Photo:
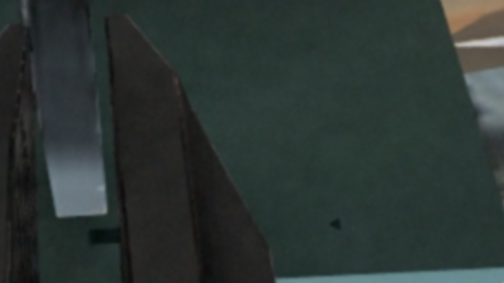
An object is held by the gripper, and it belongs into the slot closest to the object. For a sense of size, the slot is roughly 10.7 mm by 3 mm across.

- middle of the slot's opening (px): x=114, y=235
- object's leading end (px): x=82, y=211
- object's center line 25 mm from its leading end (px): x=72, y=143
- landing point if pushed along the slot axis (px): x=85, y=229
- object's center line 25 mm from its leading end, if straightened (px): x=73, y=163
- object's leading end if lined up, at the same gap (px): x=113, y=218
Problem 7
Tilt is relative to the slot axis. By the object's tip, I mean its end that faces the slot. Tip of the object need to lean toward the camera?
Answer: No
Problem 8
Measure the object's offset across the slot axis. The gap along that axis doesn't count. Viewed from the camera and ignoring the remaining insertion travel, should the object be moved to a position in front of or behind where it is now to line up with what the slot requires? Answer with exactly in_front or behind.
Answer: in_front
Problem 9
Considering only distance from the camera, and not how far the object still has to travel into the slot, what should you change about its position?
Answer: Move it closer to the camera
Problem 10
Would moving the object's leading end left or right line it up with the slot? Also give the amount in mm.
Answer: 5.6 mm right
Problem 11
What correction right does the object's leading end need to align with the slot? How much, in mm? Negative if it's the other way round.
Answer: 5.6
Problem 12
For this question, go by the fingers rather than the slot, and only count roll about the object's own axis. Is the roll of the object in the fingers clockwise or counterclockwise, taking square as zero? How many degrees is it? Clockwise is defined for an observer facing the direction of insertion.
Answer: 0°
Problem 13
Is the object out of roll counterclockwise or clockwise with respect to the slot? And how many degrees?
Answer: 0°
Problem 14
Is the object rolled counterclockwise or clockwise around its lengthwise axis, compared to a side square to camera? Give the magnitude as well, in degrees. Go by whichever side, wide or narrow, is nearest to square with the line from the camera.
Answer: 6° clockwise
